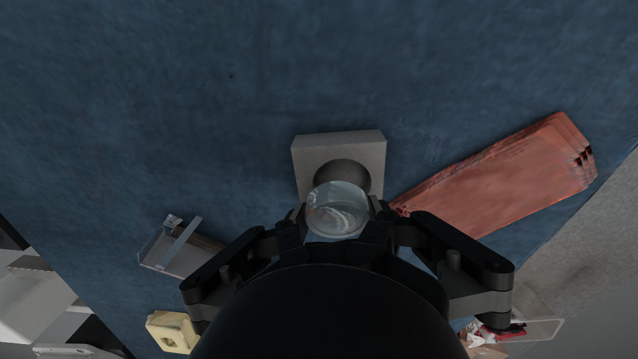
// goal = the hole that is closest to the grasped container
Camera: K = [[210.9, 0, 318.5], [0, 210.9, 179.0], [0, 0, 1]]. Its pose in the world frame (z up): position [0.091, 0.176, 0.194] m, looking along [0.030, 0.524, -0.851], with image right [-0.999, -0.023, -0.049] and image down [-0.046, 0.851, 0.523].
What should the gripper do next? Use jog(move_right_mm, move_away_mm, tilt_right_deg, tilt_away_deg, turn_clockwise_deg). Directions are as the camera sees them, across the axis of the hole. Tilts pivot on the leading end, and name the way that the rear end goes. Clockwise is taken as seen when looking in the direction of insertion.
jog(5.4, -5.8, -1, -12, 0)

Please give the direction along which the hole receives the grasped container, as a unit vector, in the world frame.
[0.00, 0.00, -1.00]

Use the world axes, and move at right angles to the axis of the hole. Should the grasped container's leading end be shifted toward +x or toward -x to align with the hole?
-x

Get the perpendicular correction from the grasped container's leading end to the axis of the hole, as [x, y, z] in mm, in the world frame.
[-4.6, -6.4, 0.0]

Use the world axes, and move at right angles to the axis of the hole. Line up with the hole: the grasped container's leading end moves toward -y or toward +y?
-y

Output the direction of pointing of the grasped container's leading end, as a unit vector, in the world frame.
[0.04, -0.21, -0.98]

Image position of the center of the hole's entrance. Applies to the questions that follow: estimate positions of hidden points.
(341, 184)

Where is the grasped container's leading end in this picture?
(336, 200)

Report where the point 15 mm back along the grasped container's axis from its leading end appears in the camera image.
(337, 214)

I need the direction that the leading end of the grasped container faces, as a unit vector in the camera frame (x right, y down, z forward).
[0.02, -0.69, 0.72]

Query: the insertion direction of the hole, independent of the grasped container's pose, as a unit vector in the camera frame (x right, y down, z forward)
[0.05, -0.52, 0.85]

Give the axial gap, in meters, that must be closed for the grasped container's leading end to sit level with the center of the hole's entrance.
0.0154 m

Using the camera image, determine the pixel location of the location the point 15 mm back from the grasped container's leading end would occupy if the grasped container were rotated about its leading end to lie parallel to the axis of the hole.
(336, 211)

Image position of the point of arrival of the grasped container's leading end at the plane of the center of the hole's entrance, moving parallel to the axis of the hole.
(336, 190)

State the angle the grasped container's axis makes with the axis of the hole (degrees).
13
